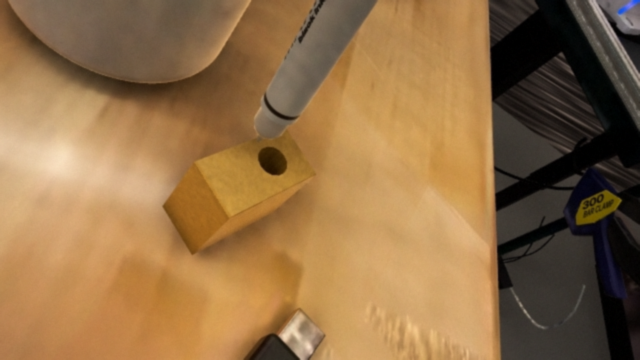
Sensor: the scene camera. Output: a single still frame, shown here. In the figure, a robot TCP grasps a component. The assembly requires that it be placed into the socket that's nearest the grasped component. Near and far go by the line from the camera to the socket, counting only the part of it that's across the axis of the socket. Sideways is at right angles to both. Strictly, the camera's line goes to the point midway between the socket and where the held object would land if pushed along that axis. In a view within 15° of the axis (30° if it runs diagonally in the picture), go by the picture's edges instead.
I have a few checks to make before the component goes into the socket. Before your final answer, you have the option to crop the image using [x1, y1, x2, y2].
[200, 40, 350, 190]
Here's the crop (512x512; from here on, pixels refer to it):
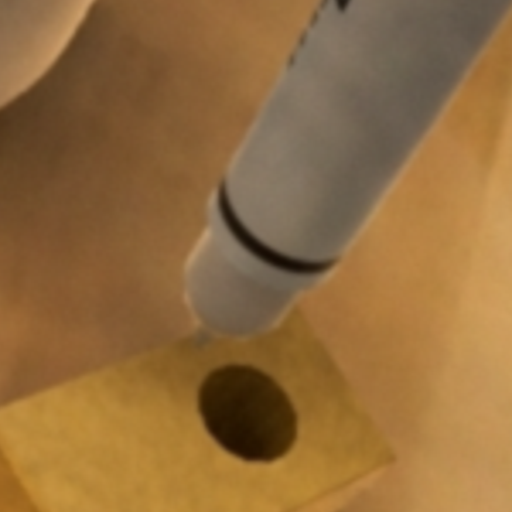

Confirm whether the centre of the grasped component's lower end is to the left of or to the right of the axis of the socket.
Left
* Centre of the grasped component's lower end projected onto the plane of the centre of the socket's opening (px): x=178, y=368
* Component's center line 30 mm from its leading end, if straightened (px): x=390, y=122
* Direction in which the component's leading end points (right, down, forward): [-0.46, 0.50, 0.74]

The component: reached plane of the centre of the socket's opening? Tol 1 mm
No
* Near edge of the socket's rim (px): x=219, y=445

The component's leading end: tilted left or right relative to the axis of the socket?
Right

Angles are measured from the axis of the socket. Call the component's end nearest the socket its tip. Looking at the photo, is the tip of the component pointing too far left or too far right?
It's pointing too far right.
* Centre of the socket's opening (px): x=248, y=412
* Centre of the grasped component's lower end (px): x=199, y=344
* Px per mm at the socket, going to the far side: 9.0
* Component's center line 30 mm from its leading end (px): x=360, y=97
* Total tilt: 5°
